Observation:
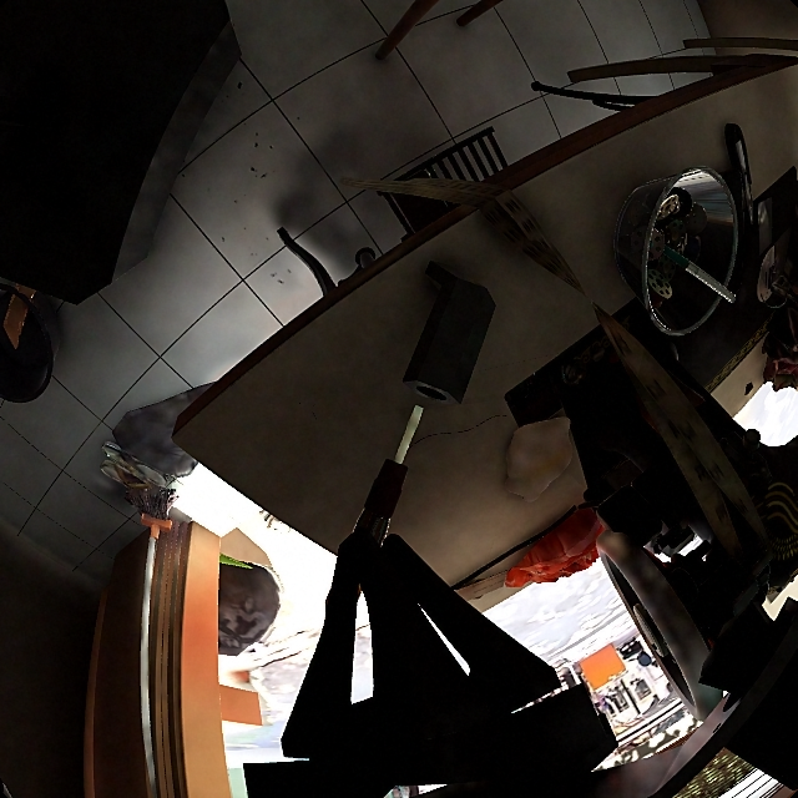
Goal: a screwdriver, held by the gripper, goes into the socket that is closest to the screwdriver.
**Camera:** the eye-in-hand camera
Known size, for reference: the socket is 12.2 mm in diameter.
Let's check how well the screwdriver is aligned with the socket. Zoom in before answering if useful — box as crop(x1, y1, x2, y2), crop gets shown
crop(330, 340, 510, 520)
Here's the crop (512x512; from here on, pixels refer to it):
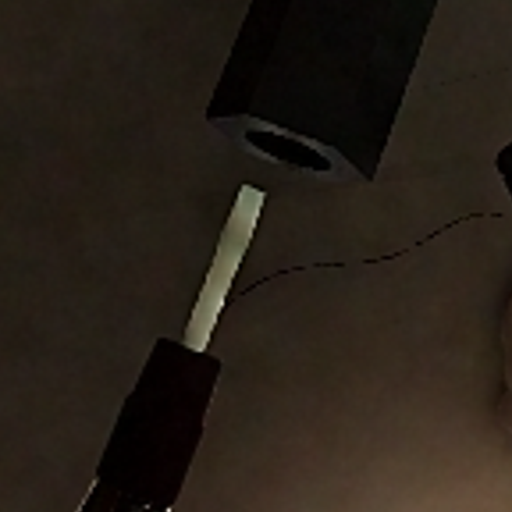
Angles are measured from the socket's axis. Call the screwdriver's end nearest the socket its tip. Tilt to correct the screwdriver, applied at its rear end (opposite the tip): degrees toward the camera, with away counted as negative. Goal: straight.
4°
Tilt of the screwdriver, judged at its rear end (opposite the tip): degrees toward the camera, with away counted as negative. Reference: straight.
-4°
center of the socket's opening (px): [287, 150]
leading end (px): [254, 189]
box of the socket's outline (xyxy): [243, 129, 331, 170]
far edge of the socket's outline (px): [283, 160]
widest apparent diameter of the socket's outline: 95 px
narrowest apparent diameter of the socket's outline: 22 px
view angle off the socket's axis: 77 degrees
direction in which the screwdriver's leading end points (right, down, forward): [0.37, -0.92, 0.12]
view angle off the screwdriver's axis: 83 degrees
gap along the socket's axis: 6.0 mm
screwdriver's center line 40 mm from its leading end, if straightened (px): [137, 478]
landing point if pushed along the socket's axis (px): [271, 147]
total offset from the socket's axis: 2.7 mm
